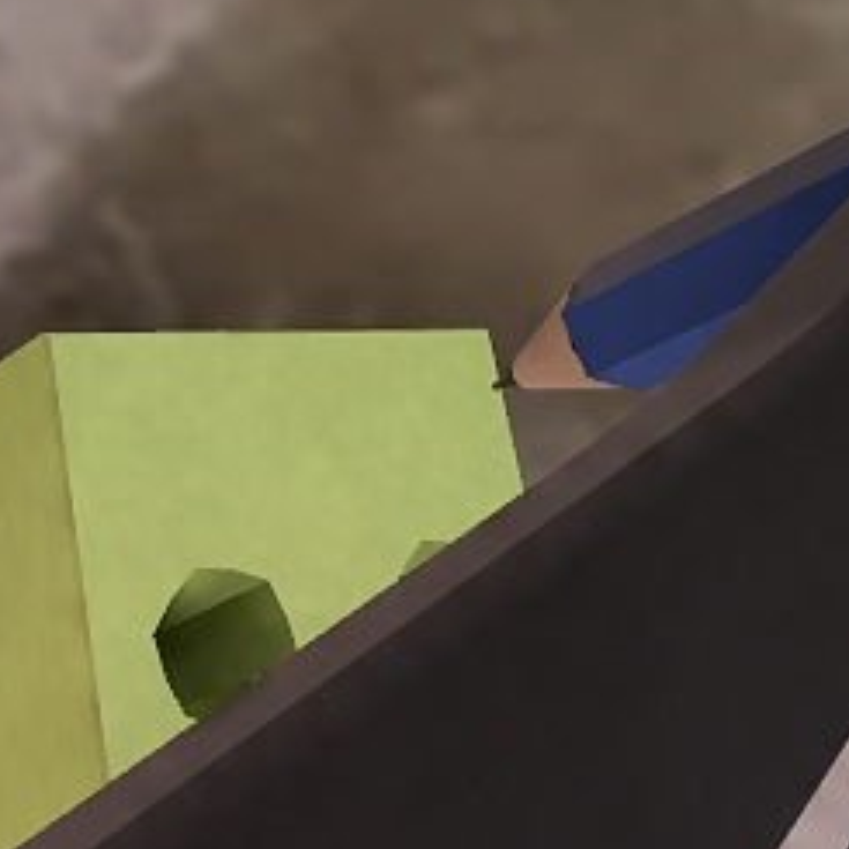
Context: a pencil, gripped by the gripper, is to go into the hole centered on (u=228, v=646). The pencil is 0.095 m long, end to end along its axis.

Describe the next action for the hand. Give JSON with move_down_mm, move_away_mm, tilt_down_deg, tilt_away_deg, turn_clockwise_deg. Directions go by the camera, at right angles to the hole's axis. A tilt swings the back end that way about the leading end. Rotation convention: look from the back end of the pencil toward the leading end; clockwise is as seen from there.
{"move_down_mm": 7.1, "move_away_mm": 0.4, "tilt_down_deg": -1, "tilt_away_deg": 5, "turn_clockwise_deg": 0}
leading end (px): (494, 387)
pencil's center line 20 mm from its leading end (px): (724, 274)
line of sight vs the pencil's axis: 39.8°
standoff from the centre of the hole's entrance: 32.6 mm
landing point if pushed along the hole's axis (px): (182, 548)
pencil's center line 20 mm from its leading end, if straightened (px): (740, 260)
